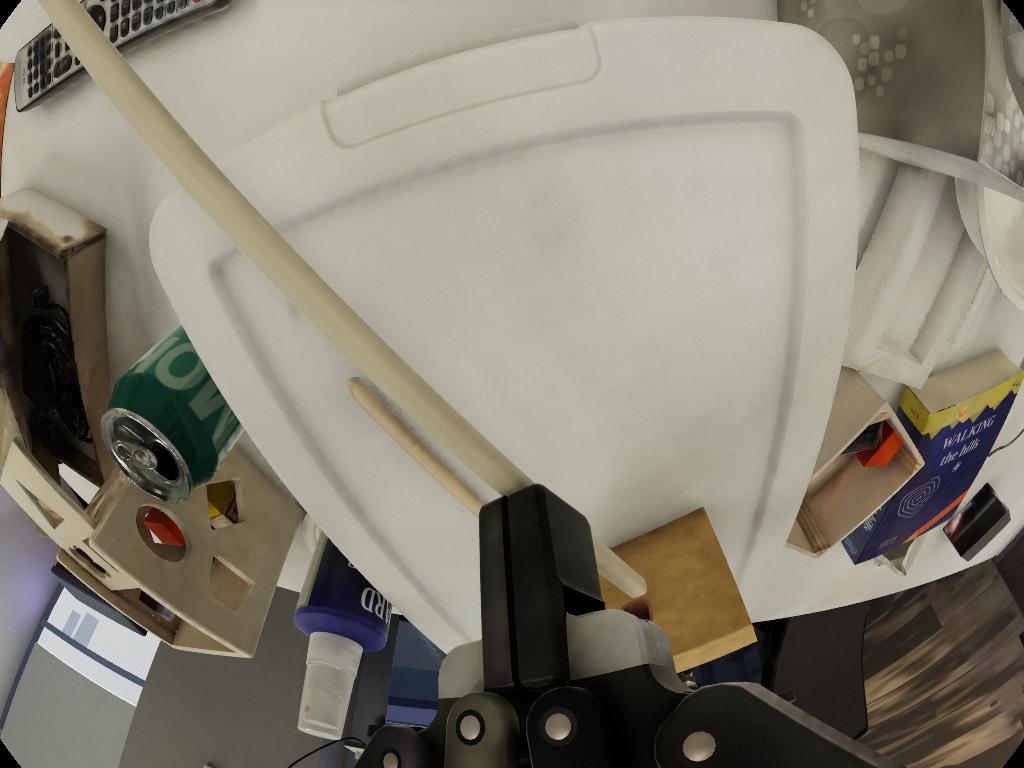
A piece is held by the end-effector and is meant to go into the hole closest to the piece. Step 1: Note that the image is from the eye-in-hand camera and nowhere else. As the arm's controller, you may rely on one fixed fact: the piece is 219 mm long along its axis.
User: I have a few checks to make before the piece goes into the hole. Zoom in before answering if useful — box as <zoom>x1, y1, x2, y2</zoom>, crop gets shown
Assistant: <zoom>580, 520, 750, 690</zoom>
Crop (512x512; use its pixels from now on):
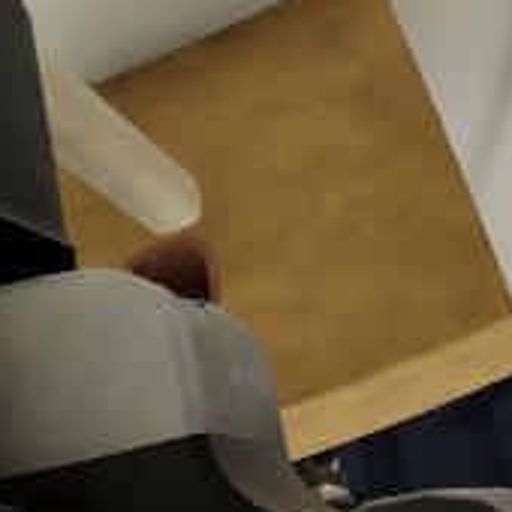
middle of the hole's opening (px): (168,288)
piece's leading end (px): (174,205)
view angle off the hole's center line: 27 degrees
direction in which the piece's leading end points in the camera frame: [0.58, 0.64, 0.50]
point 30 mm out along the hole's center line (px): (78,203)
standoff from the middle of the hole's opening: 29 mm
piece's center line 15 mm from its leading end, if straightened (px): (123,148)
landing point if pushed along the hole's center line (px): (249,288)
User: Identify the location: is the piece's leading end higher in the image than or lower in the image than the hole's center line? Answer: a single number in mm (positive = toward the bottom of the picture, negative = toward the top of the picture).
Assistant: 3
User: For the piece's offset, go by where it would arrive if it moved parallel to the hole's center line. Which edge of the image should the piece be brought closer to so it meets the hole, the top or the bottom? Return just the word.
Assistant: top
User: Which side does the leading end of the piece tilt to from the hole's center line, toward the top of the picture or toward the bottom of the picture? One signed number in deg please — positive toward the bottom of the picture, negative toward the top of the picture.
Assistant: -3
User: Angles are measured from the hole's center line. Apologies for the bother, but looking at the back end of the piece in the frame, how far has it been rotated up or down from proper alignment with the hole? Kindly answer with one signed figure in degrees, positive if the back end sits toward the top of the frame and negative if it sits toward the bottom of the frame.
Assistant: -3°
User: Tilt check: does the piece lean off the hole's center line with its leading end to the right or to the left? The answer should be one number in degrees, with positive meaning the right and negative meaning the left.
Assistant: 4
